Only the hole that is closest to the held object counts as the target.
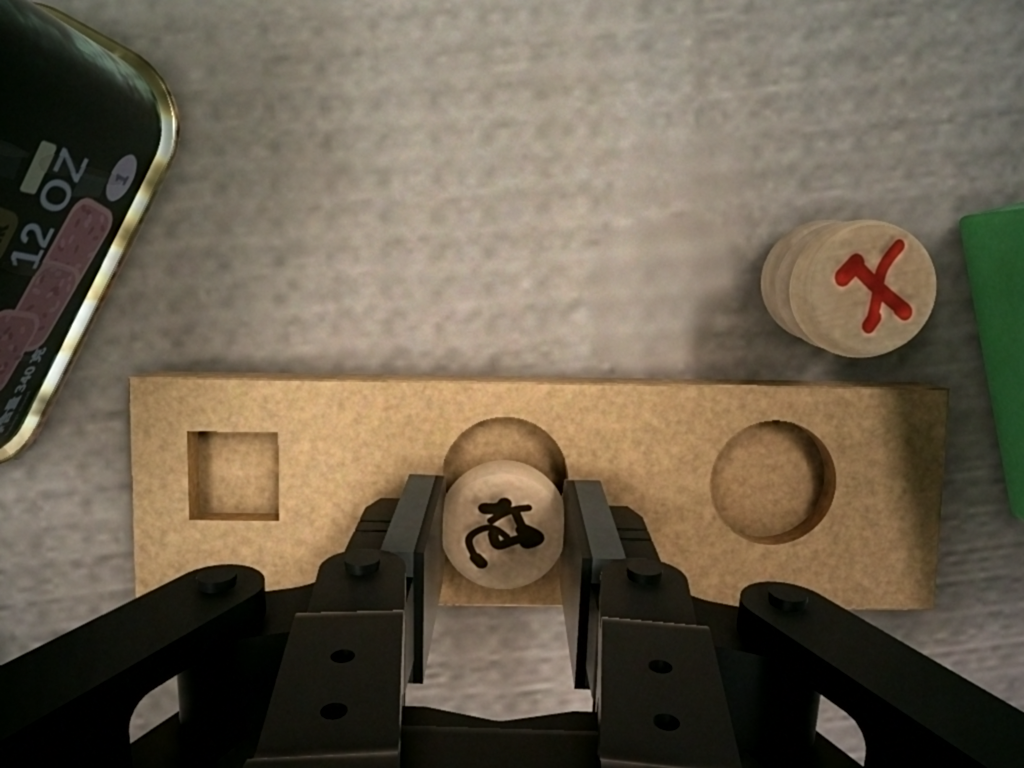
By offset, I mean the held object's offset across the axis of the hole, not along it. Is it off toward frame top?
No
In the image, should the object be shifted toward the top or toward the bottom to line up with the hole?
Toward the top
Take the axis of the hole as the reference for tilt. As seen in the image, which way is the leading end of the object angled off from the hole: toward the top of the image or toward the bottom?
top
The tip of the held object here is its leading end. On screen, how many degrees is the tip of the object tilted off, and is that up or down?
8°, up
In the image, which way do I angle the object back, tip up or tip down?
Tip down
